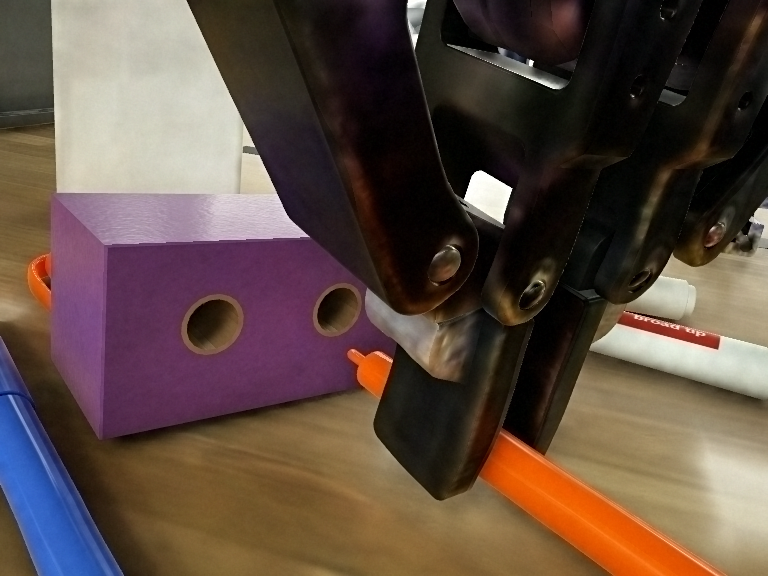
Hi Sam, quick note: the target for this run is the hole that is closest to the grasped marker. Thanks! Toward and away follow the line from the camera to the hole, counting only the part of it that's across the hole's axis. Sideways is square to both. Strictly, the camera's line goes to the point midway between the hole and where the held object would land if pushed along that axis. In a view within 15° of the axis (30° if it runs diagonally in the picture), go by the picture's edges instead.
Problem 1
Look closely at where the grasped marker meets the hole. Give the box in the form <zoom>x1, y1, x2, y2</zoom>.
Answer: <zoom>250, 260, 430, 440</zoom>
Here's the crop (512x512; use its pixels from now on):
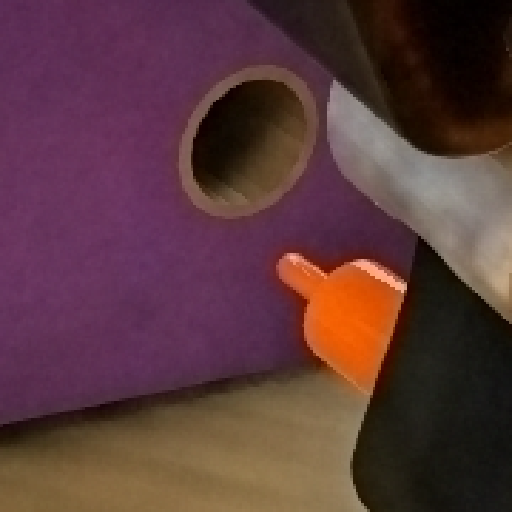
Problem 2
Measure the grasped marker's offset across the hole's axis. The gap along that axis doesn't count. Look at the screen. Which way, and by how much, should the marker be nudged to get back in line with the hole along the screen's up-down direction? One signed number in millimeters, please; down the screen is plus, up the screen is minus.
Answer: -6 mm
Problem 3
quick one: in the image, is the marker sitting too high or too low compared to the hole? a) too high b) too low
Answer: b
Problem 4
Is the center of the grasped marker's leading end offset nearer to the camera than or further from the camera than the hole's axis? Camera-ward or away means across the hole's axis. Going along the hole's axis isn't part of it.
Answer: Further
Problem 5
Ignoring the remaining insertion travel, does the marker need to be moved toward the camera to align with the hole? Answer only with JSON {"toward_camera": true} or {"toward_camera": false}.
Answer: {"toward_camera": true}
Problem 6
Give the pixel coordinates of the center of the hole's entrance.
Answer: (249, 142)
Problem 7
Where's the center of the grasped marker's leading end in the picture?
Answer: (283, 262)
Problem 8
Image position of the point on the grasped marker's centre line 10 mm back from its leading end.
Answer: (355, 313)
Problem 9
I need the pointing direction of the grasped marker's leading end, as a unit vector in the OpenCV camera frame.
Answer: [-0.60, -0.33, 0.73]
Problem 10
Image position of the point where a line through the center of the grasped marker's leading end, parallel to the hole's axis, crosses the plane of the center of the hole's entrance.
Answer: (249, 237)
